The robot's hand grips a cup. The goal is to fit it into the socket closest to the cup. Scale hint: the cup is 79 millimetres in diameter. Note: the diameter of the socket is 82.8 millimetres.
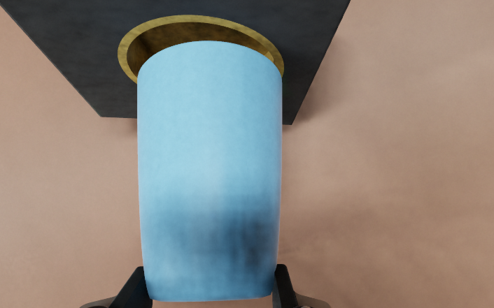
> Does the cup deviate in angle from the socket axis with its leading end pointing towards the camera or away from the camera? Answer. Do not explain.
away

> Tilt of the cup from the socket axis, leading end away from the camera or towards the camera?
away

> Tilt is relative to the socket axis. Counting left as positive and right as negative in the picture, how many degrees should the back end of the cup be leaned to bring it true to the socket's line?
3°

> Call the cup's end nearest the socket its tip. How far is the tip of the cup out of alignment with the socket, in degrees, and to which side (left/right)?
3 degrees, left

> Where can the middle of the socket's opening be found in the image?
(202, 70)

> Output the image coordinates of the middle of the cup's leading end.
(210, 87)

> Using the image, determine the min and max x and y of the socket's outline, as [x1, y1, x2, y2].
[126, 22, 275, 103]

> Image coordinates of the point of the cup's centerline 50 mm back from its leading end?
(211, 172)

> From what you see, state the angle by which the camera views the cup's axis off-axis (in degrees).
57 degrees

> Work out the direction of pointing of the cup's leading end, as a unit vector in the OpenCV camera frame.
[-0.03, -0.93, 0.36]

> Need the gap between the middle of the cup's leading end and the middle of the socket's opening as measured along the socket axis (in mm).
10.6 mm

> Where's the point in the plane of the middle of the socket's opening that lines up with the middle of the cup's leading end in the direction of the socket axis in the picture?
(211, 71)

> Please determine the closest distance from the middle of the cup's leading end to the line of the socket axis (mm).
5.4 mm
